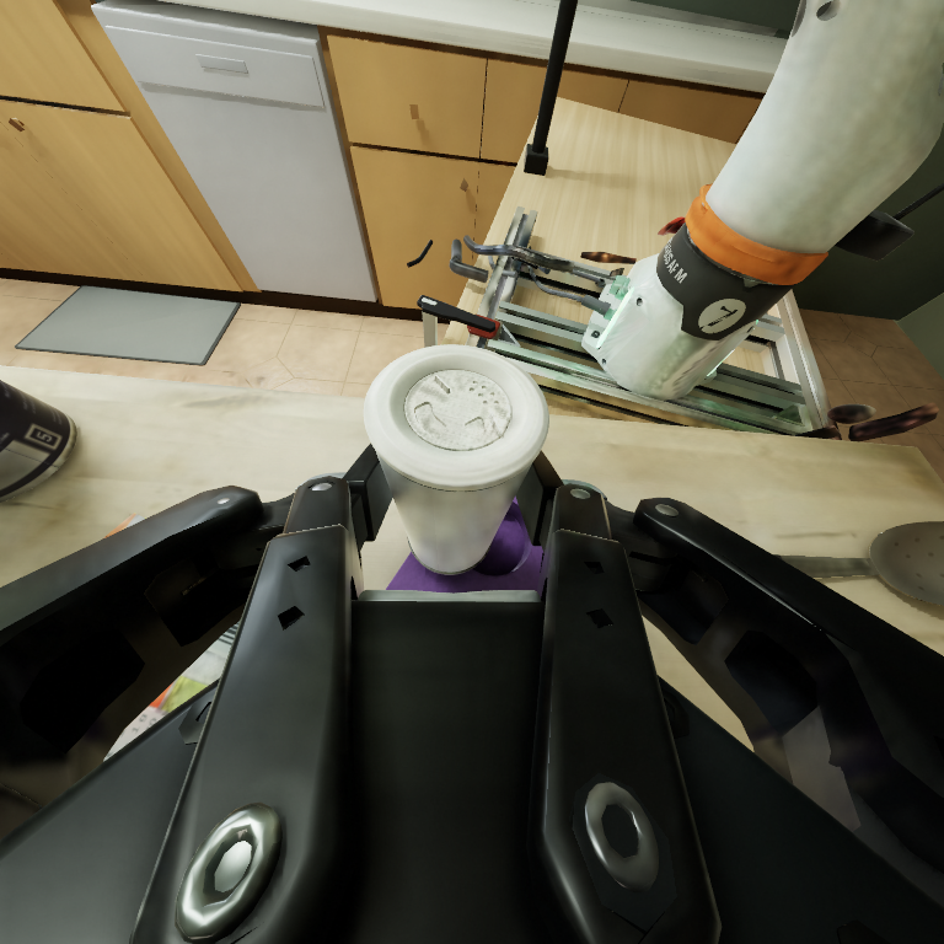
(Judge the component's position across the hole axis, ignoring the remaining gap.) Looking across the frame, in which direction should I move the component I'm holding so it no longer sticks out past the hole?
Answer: To the right.
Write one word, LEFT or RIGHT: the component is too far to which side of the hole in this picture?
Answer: LEFT
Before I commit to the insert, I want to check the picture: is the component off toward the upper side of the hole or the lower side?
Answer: It's off toward the lower side in the picture.
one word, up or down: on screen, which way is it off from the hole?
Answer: down
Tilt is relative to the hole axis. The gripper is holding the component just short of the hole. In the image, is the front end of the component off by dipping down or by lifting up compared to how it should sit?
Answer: down
